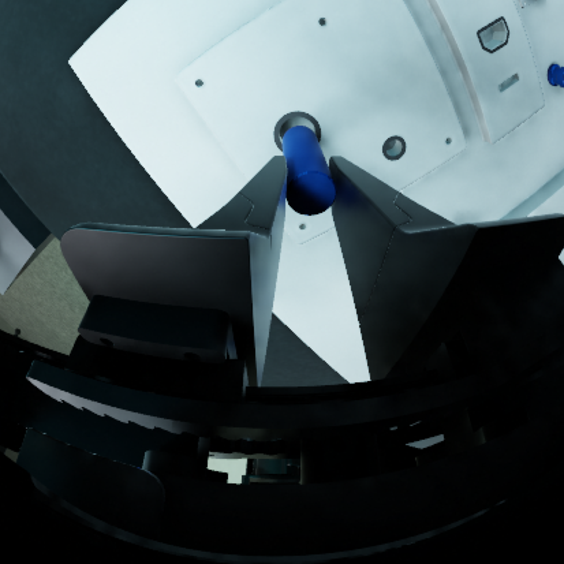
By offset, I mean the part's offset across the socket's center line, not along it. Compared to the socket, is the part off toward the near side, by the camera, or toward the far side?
Toward the far side, 2.7 mm.
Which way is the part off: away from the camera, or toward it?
away
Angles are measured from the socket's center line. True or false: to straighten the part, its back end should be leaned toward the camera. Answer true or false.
true
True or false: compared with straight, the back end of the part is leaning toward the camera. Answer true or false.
false
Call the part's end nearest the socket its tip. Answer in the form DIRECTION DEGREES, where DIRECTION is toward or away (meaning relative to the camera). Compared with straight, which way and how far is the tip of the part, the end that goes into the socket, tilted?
toward 1.7
